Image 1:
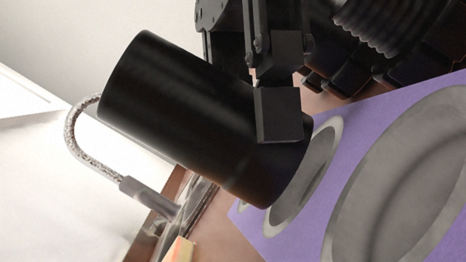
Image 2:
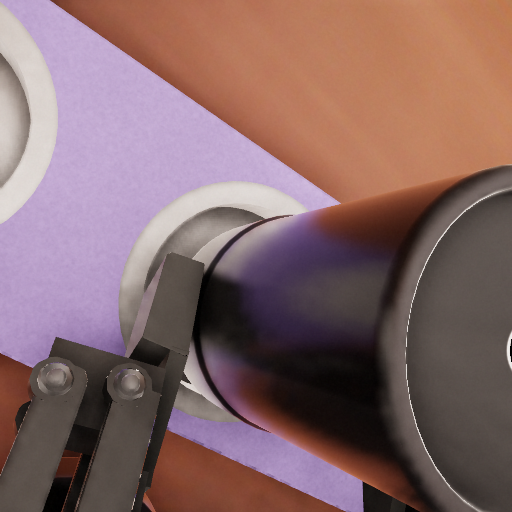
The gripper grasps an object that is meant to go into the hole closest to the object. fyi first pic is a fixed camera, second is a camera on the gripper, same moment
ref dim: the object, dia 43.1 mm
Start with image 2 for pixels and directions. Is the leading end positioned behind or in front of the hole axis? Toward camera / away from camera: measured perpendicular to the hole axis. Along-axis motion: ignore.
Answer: Behind
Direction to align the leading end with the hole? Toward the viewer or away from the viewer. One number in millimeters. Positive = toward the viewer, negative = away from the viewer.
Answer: +3.8
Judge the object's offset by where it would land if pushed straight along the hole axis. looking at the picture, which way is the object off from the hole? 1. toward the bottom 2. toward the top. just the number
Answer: 1
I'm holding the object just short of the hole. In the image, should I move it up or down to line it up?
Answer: up
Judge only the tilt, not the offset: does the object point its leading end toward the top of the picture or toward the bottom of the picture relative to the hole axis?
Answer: Down
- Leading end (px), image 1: [285, 163]
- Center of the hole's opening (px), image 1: [300, 175]
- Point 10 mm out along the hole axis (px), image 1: [279, 162]
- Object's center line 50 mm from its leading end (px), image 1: [177, 104]
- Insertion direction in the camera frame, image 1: [0.85, 0.53, 0.07]
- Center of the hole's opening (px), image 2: [240, 301]
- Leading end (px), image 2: [263, 319]
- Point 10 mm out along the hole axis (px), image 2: [256, 305]
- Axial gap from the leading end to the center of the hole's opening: 6.8 mm
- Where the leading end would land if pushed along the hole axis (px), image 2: [252, 315]
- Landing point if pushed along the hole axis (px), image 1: [299, 171]
